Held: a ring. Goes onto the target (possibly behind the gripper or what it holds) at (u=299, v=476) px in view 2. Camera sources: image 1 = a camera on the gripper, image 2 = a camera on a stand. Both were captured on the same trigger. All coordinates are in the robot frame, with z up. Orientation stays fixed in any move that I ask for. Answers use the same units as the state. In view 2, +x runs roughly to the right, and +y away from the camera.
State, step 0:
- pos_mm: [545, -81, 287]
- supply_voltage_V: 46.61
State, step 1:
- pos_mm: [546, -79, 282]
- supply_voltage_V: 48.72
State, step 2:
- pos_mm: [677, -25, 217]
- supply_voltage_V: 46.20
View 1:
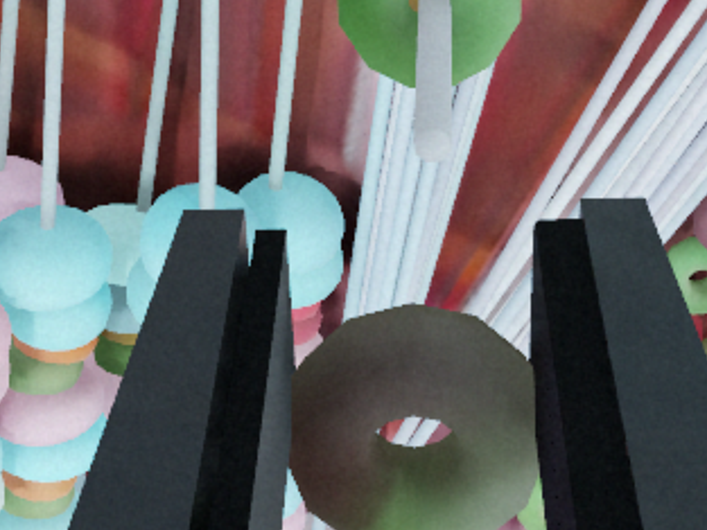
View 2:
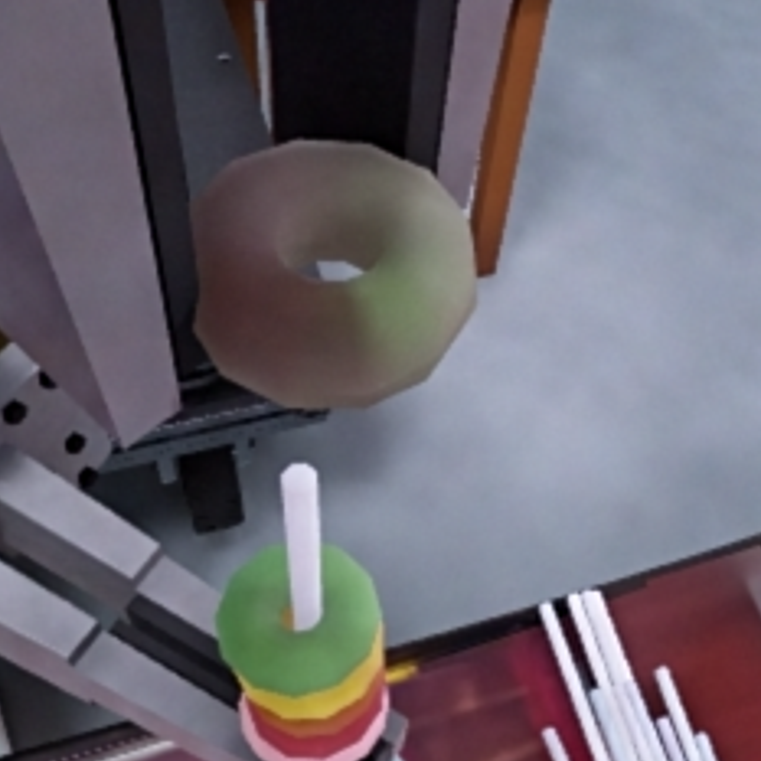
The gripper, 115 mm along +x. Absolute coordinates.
[792, -25, 217]
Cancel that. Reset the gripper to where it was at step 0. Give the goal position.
[545, -81, 287]
